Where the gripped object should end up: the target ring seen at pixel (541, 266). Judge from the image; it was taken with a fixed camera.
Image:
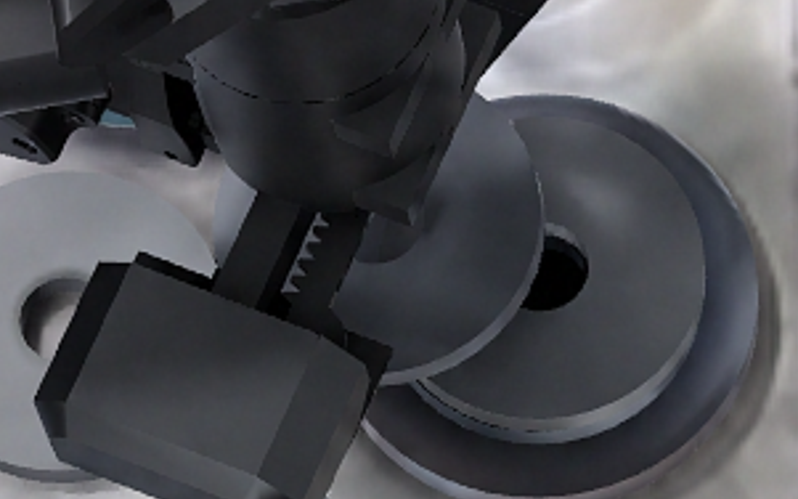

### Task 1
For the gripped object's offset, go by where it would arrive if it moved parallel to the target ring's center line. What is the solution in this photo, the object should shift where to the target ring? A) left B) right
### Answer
B
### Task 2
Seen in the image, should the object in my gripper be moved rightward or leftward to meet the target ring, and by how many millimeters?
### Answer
Rightward, 34.4 mm
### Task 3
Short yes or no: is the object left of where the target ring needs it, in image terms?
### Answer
Yes
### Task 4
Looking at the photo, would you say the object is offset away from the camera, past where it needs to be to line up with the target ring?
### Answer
Yes
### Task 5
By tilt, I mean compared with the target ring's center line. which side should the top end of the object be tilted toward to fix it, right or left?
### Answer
right
